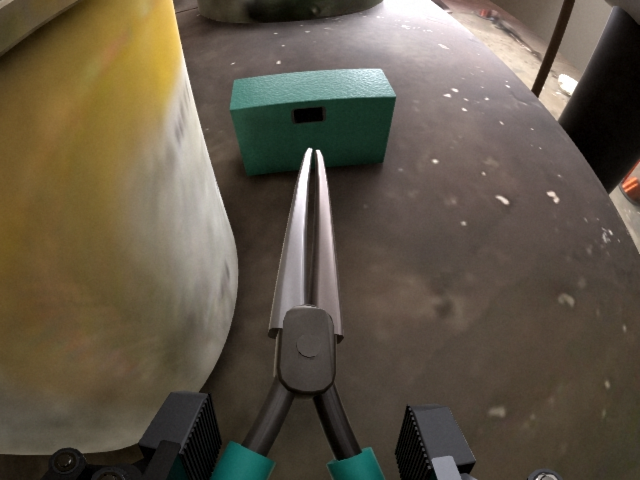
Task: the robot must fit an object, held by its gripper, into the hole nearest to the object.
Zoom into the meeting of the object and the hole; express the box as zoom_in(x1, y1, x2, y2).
zoom_in(170, 70, 360, 260)
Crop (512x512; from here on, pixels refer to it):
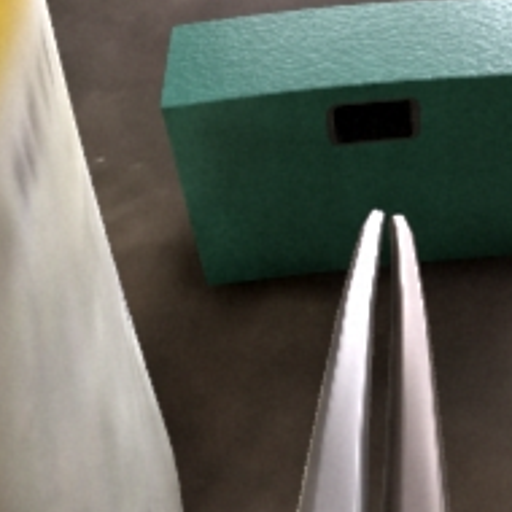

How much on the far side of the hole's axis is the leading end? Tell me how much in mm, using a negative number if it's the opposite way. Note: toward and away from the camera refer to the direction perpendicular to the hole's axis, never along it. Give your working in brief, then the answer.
Leading end at (387, 218), hole at (374, 121)
Gap along the axis ≈ 29.5 mm
Pushed straight in, it lands at (369, 110)
Its miss has a component of 12.1 px to the near side
Scale that way ≈ 4.29 px/mm
Offset = 12.1 / 4.29 = 2.8 mm
=> -2.8

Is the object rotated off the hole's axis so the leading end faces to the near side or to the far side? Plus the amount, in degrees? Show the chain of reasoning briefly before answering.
Leading end at (387, 218)
50 mm back along its center line: (378, 462)
If it were straight, that would be at (432, 498)
The difference has a component of 35.7 px to the near side
At about 4.03 px/mm, that's 35.7 / 4.03 = 8.9 mm
Its back end leans asin(8.9 / 50) = 10° that way, so its leading end points to the far side
=> far side, 10 degrees

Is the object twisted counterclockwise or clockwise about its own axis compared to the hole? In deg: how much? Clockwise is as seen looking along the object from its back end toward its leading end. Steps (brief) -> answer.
Across its leading end, its midline runs from (367, 214) to (406, 222)
Matched to the hole, that would run from (367, 218) to (406, 218)
So it's rolled about 14° clockwise
=> clockwise, 14 degrees

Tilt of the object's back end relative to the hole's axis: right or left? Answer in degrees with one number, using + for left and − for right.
6

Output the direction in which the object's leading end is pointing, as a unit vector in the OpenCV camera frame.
[0.01, -0.77, 0.64]

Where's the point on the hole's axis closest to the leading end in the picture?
(392, 230)

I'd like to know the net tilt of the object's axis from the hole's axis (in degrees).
12 degrees
